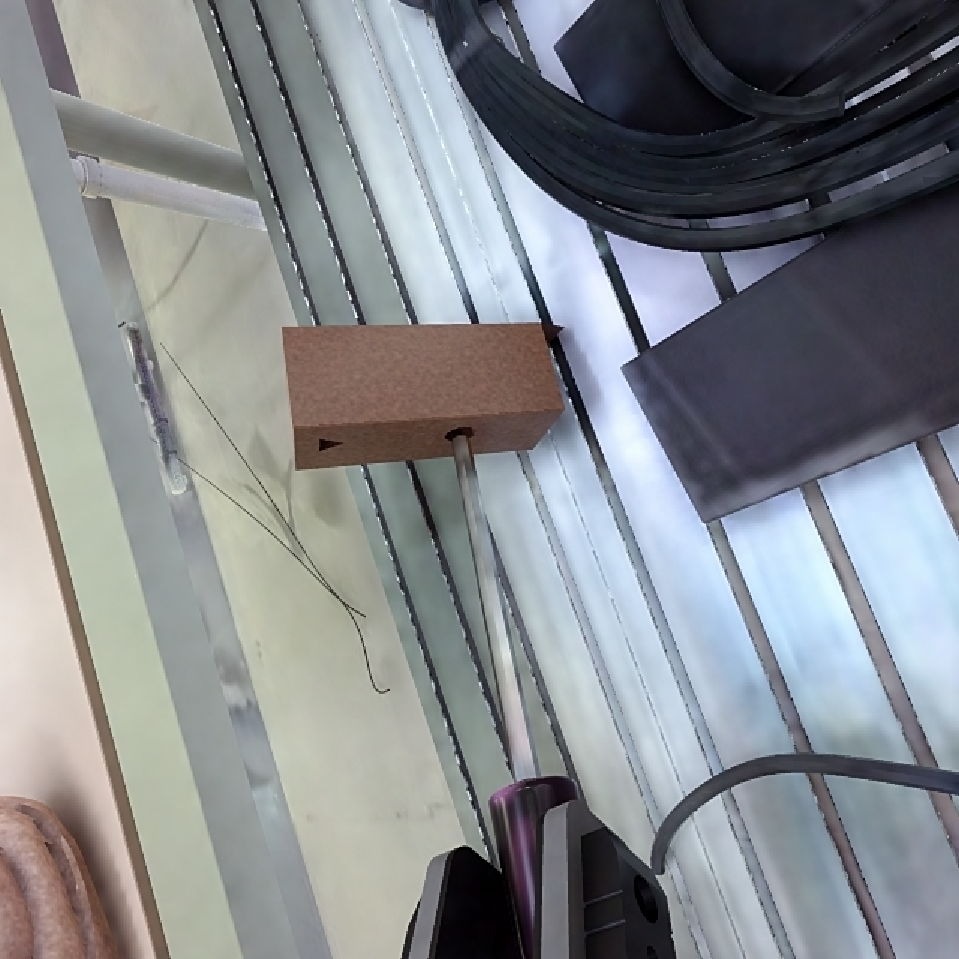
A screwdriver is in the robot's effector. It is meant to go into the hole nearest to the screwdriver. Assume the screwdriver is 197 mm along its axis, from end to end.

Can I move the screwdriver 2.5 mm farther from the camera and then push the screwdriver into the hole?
Not yet. Swing the screwdriver's rear end 19.0° farther from the camera, pivoting on its leading end. Then make that move, and push it straight in.
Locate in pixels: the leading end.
[460, 441]
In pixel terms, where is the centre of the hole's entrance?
[460, 434]
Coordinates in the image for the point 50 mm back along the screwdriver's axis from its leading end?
[488, 578]
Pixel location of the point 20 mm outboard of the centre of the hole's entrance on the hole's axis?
[472, 491]
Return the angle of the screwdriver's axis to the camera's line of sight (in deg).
47.6°
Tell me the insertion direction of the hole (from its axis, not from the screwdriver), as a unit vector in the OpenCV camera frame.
[-0.21, -0.92, 0.33]
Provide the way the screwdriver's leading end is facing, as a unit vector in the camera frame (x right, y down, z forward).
[-0.17, -0.77, 0.62]
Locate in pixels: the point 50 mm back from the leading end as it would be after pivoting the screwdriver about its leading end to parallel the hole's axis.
[493, 596]
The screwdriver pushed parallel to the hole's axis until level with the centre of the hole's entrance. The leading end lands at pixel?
[458, 431]
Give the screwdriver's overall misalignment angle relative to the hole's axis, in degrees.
19.0°
